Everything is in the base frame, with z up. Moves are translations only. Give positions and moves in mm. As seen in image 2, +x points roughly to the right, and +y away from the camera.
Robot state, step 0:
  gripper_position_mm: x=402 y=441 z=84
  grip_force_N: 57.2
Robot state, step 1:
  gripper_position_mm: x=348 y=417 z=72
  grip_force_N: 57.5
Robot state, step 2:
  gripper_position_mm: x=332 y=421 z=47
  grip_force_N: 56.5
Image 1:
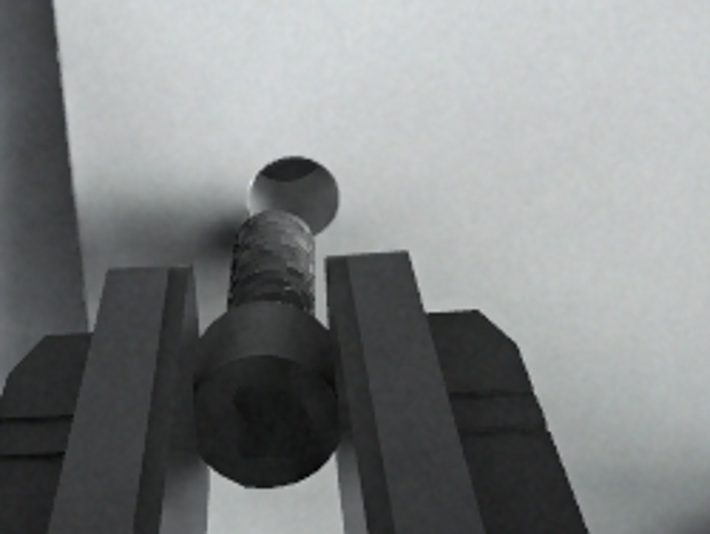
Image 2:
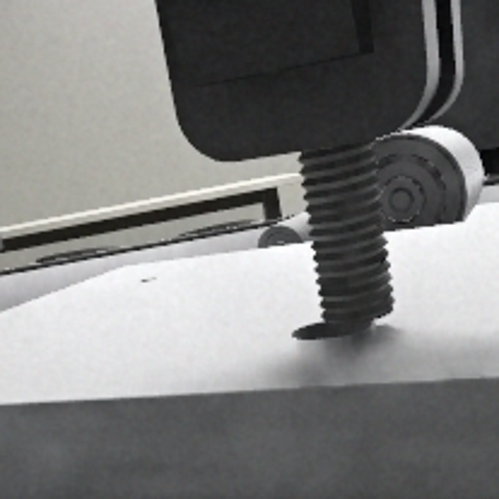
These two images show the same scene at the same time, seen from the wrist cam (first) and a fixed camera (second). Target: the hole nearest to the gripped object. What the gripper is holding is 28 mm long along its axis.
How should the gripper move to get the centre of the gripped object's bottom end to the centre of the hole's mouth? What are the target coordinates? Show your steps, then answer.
Now at x=332 y=421 z=47
Move by x=-3 y=3 z=-2
x: 332 - 3 = 329
y: 421 + 3 = 424
z: 47 - 2 = 45
=> x=329 y=424 z=45
